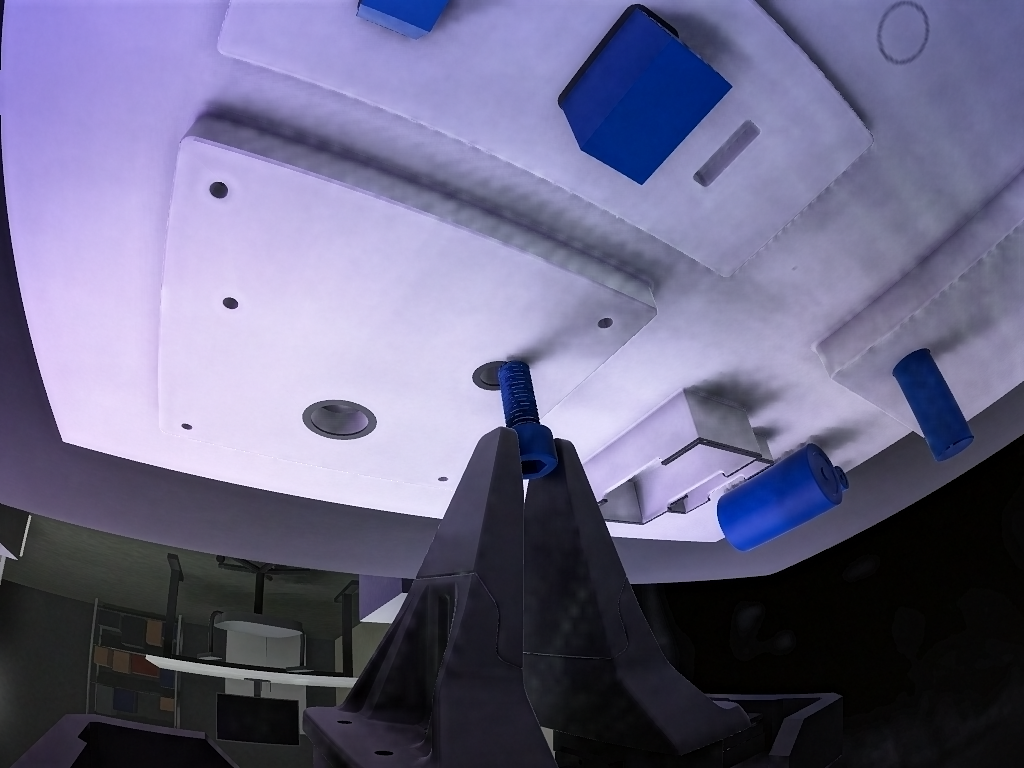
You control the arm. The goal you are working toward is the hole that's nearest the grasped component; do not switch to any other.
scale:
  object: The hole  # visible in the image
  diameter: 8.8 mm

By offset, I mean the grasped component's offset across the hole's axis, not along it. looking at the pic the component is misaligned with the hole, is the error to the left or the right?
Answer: to the right
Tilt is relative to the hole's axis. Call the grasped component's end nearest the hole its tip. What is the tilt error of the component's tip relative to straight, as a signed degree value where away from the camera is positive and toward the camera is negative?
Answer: +1.6°
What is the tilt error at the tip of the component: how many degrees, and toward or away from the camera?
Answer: 1.6° away from the camera
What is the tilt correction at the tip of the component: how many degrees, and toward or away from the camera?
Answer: 1.6° toward the camera
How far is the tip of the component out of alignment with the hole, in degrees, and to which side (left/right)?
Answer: 1.8 degrees, left
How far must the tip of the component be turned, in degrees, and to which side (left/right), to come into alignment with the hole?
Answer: 1.8 degrees, right
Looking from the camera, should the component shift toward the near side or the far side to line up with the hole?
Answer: Far side
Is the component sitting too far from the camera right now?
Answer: No
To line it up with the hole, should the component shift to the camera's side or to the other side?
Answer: the other side
